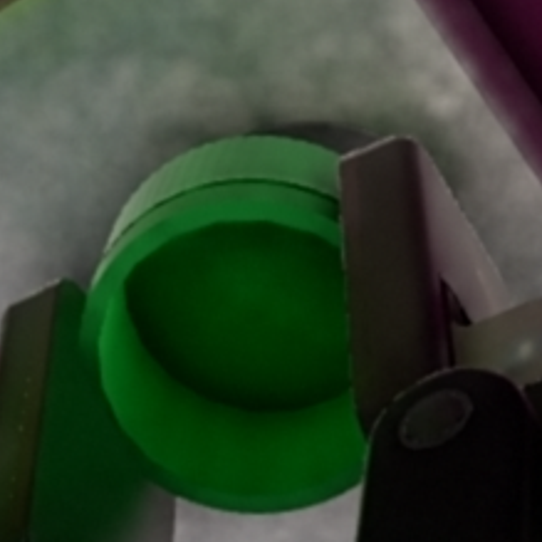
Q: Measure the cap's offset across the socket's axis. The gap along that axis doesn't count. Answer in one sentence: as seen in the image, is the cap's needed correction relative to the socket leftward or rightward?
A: Its needed correction is rightward.
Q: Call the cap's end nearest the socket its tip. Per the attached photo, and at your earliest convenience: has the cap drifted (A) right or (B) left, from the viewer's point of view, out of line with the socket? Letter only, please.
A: B
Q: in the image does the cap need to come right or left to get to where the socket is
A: right
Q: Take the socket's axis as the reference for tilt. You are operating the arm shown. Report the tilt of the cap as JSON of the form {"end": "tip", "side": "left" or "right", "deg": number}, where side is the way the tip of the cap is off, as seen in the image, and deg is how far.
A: {"end": "tip", "side": "left", "deg": 3.3}
